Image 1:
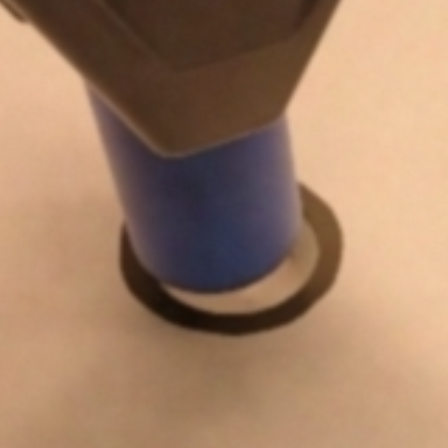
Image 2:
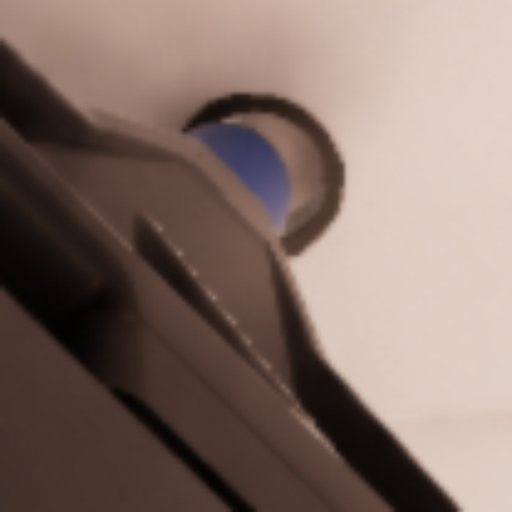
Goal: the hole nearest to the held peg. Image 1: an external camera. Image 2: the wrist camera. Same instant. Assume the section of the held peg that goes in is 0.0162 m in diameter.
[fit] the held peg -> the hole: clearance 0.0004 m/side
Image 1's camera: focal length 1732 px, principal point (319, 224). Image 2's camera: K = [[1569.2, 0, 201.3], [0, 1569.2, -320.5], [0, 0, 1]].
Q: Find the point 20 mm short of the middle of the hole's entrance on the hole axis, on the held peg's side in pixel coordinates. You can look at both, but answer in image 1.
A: (235, 102)
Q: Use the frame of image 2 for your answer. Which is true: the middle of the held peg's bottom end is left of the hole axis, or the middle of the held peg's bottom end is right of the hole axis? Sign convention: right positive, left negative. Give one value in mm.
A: -3.5
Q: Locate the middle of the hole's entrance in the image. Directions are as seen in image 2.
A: (258, 178)
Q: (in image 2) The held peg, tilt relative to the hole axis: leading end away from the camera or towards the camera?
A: away
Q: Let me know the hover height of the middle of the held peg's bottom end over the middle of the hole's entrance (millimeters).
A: 6.9 mm
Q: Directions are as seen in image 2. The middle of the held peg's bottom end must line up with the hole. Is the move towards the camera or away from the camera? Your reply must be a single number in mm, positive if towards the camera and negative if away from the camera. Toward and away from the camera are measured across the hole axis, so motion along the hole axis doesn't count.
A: -0.7
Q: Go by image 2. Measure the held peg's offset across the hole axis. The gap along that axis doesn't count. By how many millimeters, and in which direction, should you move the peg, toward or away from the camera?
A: 0.7 mm away from the camera
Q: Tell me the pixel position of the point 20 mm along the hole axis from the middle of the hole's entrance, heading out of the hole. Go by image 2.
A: (240, 251)
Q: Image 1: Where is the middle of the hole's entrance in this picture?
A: (231, 244)
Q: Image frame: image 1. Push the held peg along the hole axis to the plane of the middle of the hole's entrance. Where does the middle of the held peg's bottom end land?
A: (215, 269)
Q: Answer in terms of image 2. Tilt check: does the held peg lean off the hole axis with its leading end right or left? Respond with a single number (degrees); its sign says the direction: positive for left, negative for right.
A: -8
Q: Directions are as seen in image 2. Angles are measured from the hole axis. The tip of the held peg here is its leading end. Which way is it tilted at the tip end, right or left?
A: right
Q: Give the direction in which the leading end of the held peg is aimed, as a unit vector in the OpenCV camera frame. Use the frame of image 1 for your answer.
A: [0.08, 0.56, 0.83]
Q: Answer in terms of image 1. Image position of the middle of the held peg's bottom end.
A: (216, 223)
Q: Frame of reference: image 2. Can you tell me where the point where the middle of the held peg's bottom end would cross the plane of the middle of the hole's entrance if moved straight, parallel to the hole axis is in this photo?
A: (232, 165)
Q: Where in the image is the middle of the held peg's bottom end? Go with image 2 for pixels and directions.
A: (226, 187)
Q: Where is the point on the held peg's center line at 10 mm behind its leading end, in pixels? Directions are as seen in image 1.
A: (202, 161)
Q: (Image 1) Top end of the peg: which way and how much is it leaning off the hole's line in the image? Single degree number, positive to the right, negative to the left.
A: -8°
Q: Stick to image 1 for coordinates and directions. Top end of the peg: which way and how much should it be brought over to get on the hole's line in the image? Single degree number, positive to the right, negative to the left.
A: 8°
